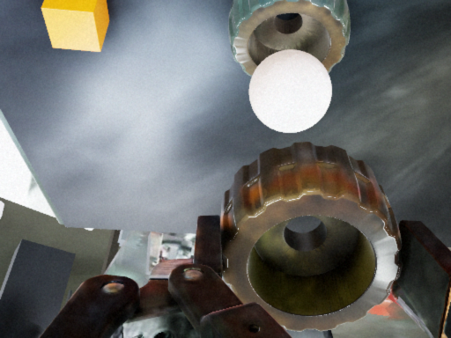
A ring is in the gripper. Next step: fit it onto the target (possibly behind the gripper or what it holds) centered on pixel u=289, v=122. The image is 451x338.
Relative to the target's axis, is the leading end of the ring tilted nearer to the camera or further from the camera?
Further
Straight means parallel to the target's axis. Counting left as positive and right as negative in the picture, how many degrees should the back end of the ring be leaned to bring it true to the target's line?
5°
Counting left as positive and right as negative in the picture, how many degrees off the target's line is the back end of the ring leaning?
-5°
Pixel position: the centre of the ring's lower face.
[302, 214]
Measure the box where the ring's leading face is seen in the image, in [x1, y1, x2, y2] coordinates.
[221, 140, 384, 278]
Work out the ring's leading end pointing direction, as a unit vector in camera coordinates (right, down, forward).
[0.05, -0.46, 0.89]
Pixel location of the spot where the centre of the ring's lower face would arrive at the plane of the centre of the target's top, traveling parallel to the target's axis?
[301, 121]
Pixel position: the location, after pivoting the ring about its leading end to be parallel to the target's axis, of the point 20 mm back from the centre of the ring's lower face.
[302, 263]
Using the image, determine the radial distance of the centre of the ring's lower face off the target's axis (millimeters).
5.0
